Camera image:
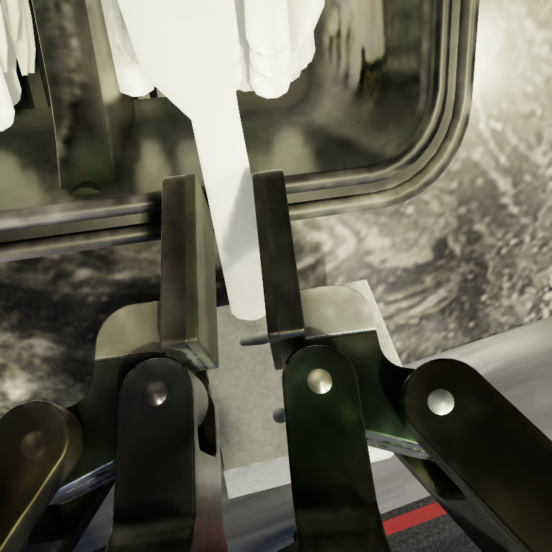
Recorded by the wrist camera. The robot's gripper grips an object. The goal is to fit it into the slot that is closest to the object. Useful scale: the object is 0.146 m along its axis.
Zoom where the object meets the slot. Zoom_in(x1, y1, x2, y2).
zoom_in(160, 220, 380, 440)
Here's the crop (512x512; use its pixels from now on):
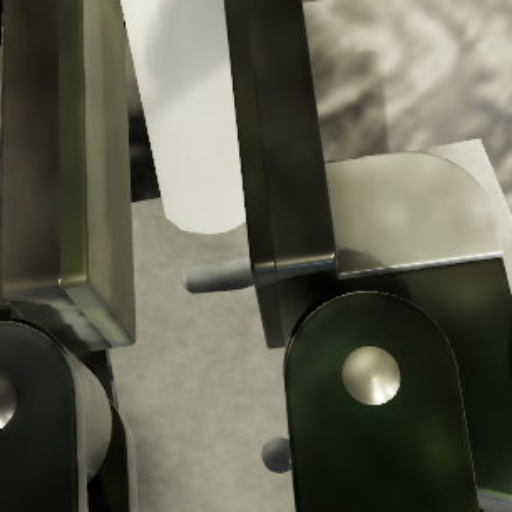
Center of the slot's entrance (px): [234, 275]
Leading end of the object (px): [223, 227]
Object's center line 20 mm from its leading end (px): [200, 130]
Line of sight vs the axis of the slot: 26 degrees
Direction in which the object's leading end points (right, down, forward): [0.10, 0.62, 0.78]
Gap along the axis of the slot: 19.0 mm
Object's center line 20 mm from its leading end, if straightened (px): [226, 141]
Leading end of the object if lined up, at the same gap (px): [237, 209]
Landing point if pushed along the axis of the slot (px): [221, 292]

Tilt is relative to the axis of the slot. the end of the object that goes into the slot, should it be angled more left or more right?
left

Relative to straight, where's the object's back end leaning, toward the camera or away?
It's leaning away from the camera.

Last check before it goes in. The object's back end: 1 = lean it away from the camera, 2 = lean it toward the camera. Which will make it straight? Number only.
2

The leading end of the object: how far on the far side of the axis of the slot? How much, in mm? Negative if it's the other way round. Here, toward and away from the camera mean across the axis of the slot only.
-2.8
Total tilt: 10 degrees
